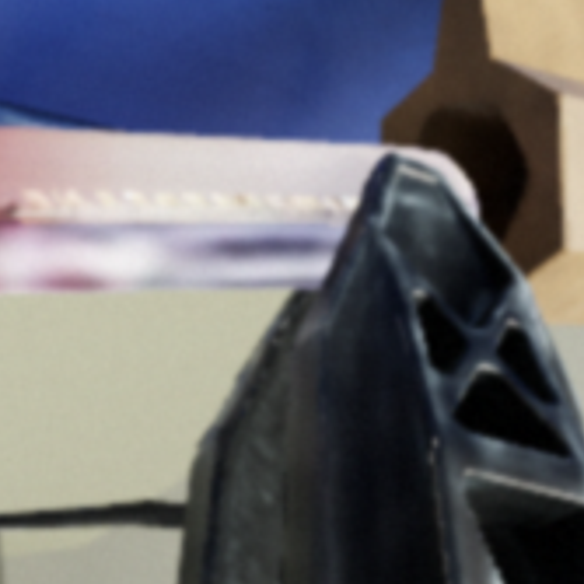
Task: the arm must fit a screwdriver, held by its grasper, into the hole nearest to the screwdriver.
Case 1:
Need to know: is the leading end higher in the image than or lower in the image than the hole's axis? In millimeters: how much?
lower, 5 mm
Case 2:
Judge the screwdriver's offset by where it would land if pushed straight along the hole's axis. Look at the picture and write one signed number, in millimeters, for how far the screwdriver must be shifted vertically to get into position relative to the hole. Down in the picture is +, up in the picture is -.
-5 mm
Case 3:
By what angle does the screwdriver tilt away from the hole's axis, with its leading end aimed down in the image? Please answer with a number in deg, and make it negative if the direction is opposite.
-3
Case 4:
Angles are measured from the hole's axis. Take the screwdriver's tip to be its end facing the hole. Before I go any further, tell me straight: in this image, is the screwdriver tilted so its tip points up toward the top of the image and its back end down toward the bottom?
Yes
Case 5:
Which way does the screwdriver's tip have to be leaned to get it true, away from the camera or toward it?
Away
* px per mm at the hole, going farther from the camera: 5.7
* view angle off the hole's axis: 41°
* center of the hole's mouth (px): (462, 177)
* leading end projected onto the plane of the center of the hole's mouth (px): (458, 218)
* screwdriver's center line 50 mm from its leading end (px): (74, 210)
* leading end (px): (450, 217)
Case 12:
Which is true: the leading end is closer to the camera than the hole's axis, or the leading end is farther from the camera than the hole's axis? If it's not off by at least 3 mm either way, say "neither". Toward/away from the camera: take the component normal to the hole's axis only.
neither
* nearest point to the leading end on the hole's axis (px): (454, 176)
